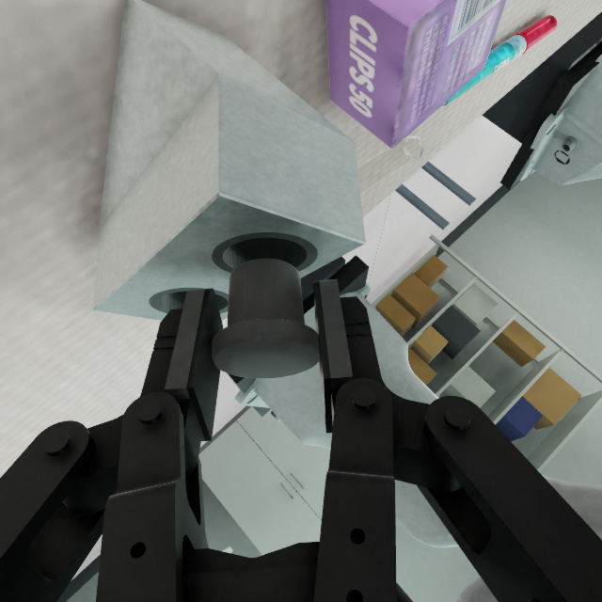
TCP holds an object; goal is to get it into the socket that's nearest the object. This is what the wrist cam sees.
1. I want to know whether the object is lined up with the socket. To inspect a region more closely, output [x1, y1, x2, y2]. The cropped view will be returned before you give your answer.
[140, 160, 350, 370]
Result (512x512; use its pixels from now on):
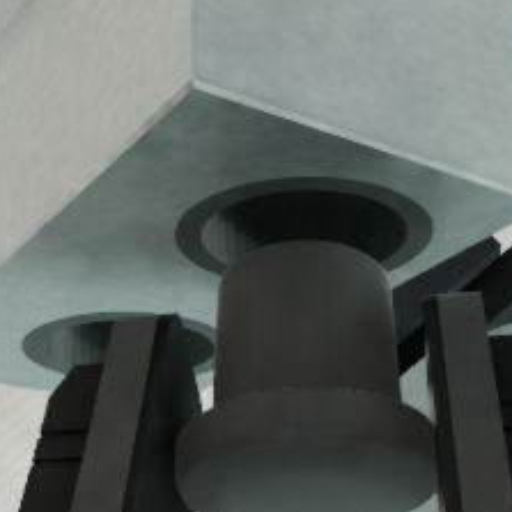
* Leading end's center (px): (304, 283)
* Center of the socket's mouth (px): (305, 237)
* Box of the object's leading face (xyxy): [218, 234, 390, 325]
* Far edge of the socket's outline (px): (306, 277)
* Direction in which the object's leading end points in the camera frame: [-0.06, -0.87, 0.48]
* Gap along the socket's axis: 6 mm
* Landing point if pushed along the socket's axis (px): (303, 236)
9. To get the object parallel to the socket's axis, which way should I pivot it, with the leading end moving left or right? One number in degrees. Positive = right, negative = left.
0
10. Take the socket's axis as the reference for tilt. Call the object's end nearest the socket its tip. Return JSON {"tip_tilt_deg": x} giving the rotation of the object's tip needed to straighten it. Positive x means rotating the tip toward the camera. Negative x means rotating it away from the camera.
{"tip_tilt_deg": 9}
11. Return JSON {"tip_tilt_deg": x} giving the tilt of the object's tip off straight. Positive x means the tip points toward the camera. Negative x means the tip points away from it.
{"tip_tilt_deg": -9}
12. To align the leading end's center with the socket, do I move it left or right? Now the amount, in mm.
0 mm
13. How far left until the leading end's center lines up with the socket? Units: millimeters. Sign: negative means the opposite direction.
0
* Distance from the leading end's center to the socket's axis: 0 mm
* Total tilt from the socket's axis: 9 deg
